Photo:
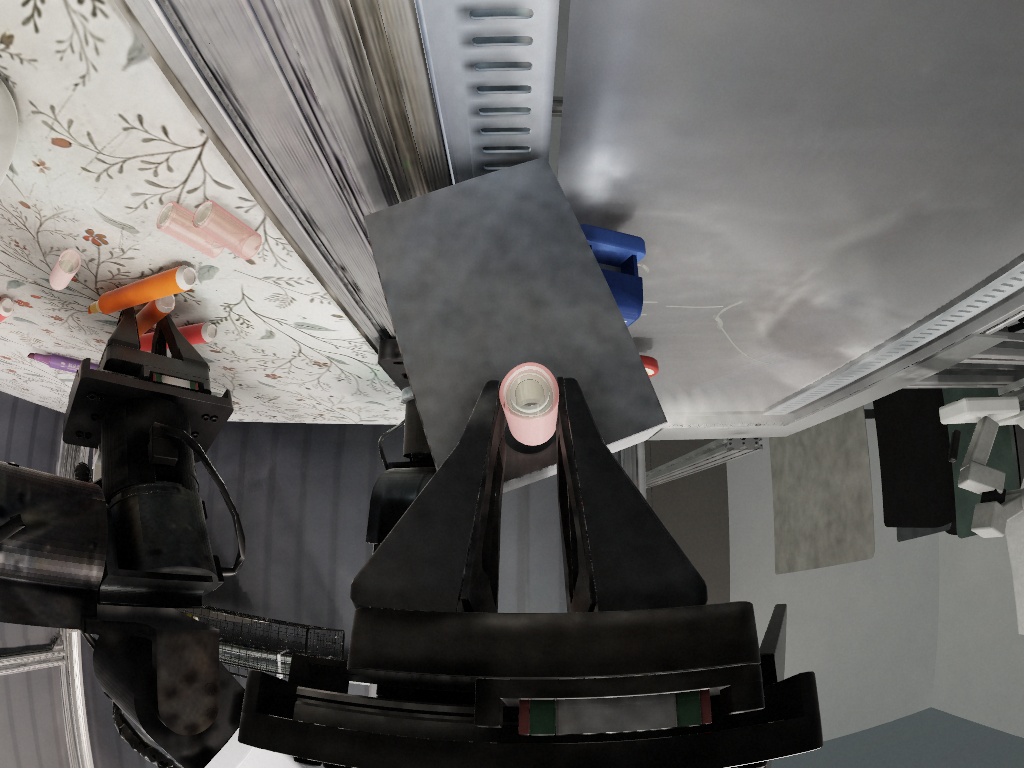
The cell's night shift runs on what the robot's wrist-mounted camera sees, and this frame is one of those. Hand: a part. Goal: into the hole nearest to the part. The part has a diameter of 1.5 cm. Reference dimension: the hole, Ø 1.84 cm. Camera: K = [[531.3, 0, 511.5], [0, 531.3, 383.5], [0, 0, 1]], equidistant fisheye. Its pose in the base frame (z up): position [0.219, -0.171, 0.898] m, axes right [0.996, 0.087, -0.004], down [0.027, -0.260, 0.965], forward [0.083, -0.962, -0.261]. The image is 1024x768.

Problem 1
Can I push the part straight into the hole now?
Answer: Yes. It's lined up and straight, so push it straight in.
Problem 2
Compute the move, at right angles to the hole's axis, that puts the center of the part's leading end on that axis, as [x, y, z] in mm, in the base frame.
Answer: [-1.2, -0.2, 0.6]
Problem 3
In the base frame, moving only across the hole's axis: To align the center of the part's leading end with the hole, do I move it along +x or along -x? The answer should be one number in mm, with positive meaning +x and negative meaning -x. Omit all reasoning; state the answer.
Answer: -1.2
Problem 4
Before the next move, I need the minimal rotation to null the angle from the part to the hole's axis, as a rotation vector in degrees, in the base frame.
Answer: [1, 0, -1]
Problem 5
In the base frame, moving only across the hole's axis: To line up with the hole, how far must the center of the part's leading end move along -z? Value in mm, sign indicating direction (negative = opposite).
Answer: -0.6
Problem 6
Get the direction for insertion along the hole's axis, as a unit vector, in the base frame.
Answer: [0.14, -0.99, 0.00]
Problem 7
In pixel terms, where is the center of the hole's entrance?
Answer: (529, 424)
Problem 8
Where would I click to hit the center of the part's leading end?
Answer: (532, 421)
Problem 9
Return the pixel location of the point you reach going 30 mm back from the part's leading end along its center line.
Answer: (529, 396)
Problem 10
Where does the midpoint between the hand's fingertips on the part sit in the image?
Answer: (530, 394)
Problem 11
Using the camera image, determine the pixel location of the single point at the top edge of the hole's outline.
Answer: (528, 395)
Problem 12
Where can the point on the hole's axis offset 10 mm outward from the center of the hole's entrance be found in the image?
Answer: (528, 418)
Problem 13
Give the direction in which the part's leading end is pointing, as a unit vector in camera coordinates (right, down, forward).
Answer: [0.06, 0.28, 0.96]
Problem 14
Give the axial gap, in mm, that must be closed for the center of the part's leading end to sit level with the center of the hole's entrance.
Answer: Unclear when looking along the axis: about 0 to 13 mm. A look from the side would settle it.
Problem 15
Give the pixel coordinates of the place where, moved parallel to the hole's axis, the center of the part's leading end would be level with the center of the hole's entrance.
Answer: (532, 422)
